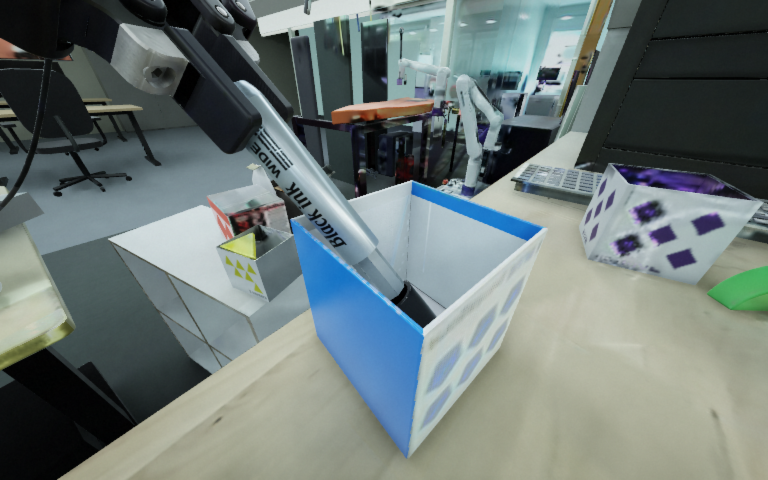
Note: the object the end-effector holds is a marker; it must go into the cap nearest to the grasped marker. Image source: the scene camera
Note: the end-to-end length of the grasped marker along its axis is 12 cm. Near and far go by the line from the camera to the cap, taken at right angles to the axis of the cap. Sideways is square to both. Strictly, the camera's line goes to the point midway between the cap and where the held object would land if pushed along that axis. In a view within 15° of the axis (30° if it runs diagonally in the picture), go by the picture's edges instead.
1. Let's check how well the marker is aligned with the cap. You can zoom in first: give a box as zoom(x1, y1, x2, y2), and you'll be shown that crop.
zoom(310, 190, 430, 310)
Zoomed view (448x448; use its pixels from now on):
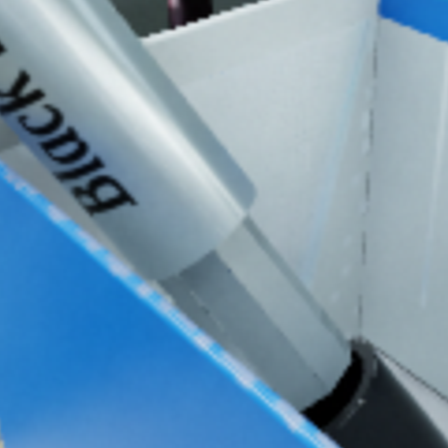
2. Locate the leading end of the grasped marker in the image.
(308, 375)
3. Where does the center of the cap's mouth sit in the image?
(316, 393)
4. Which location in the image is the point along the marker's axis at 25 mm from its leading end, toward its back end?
(209, 257)
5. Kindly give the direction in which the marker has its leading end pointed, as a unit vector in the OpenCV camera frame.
[0.58, 0.75, 0.31]
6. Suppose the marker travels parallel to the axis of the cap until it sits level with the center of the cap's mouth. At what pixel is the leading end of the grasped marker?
(318, 386)
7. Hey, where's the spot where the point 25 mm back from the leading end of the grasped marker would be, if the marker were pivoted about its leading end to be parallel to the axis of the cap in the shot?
(206, 260)
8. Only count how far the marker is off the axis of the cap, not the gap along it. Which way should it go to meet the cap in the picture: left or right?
Left
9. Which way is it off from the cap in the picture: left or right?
Right
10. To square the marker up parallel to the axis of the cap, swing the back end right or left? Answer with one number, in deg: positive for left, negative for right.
1
